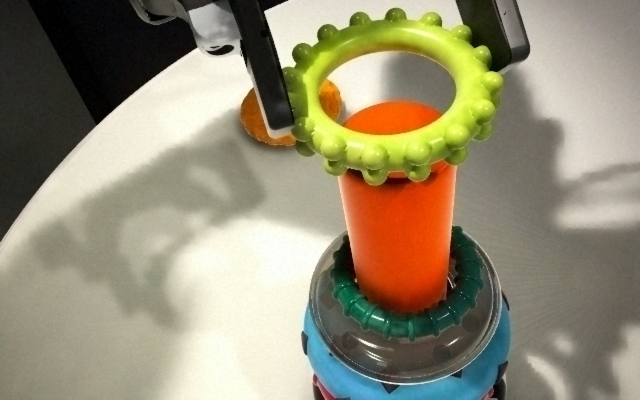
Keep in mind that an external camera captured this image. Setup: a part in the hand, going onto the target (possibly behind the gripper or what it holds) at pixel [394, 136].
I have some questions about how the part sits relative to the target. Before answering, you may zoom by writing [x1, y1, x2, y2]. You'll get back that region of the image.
[220, 0, 550, 330]
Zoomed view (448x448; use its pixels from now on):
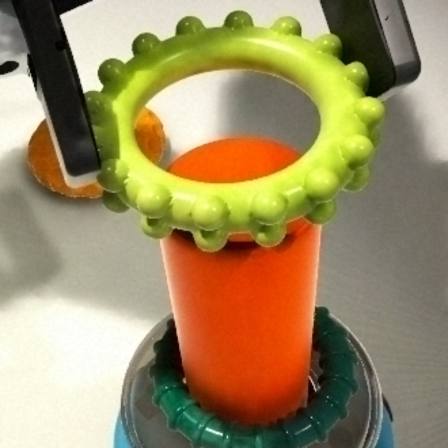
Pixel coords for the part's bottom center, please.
[226, 145]
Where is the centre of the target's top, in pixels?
[236, 184]
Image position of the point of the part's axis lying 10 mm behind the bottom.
[225, 112]
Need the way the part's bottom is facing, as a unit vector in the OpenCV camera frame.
[0.11, 0.60, 0.79]
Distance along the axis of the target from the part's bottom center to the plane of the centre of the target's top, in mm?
8.4 mm
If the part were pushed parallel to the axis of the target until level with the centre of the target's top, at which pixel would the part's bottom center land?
[228, 172]
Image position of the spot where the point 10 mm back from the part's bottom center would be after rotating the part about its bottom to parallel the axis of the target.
[224, 110]
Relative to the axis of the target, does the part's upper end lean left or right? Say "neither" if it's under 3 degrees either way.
neither
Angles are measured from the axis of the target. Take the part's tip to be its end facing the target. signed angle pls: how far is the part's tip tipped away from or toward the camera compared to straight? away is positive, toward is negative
+4°
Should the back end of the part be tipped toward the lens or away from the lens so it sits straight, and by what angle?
Away from the lens, 4°
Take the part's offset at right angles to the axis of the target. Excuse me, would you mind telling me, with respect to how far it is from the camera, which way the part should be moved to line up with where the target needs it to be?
Nearer the camera
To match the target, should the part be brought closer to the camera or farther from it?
Closer
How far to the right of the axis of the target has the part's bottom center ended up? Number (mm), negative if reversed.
-1.8
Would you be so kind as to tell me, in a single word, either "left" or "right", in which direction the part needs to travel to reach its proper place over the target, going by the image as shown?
right
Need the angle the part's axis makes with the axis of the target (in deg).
5
